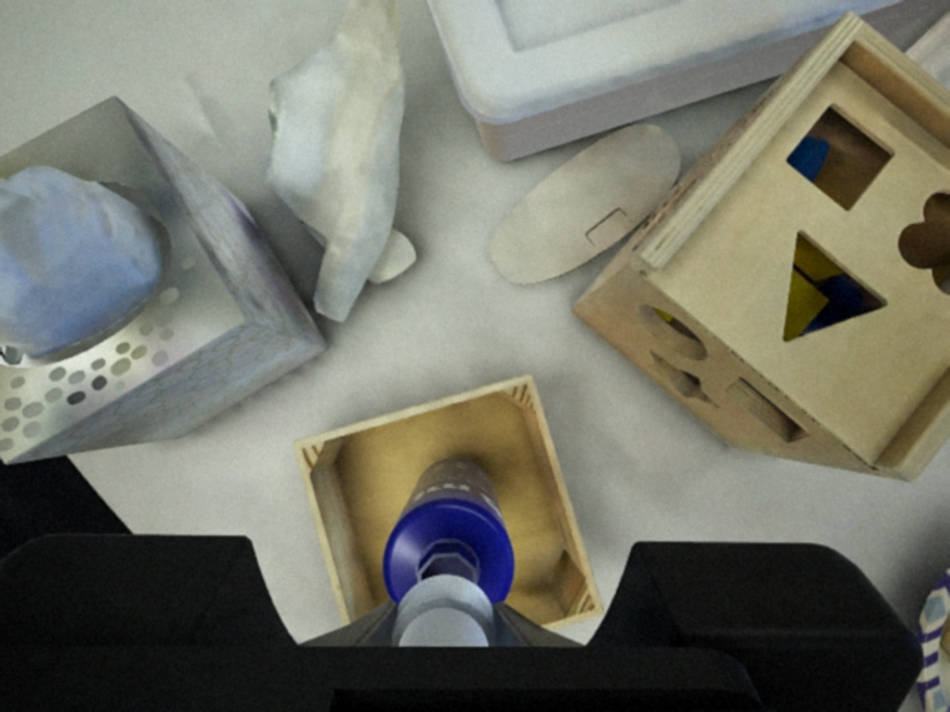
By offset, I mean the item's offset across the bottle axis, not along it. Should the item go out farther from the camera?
Yes

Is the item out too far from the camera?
No

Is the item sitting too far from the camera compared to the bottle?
No
